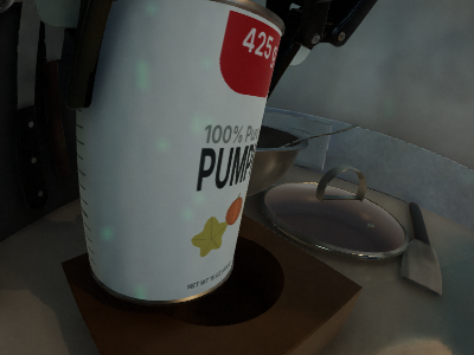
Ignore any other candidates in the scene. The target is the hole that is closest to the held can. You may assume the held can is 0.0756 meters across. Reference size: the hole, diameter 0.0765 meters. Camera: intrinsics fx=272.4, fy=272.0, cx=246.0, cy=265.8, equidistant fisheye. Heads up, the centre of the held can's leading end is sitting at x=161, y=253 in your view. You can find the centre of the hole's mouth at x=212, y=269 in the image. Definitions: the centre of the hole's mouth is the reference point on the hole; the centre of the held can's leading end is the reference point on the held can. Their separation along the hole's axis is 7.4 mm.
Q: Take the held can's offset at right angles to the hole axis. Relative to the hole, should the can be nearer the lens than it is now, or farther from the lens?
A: Nearer
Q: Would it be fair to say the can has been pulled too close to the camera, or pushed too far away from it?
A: pushed
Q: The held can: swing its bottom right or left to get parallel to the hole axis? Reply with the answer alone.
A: right
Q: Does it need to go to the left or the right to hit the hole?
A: right
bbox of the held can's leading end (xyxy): [89, 218, 233, 307]
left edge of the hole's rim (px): x=139, y=272
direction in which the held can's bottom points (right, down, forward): [-0.19, 0.78, 0.59]
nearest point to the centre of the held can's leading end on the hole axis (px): x=212, y=258
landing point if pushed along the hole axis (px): x=162, y=264
